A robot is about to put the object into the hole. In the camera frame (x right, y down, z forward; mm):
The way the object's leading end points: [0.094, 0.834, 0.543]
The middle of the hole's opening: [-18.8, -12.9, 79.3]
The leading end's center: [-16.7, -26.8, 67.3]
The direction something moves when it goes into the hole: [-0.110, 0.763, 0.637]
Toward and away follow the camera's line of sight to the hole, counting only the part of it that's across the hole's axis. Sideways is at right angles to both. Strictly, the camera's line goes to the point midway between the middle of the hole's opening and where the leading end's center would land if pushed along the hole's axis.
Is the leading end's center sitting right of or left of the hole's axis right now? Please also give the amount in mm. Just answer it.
0 mm
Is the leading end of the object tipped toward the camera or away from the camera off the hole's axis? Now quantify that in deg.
Toward, 9 deg
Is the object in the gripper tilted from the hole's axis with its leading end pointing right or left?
Right
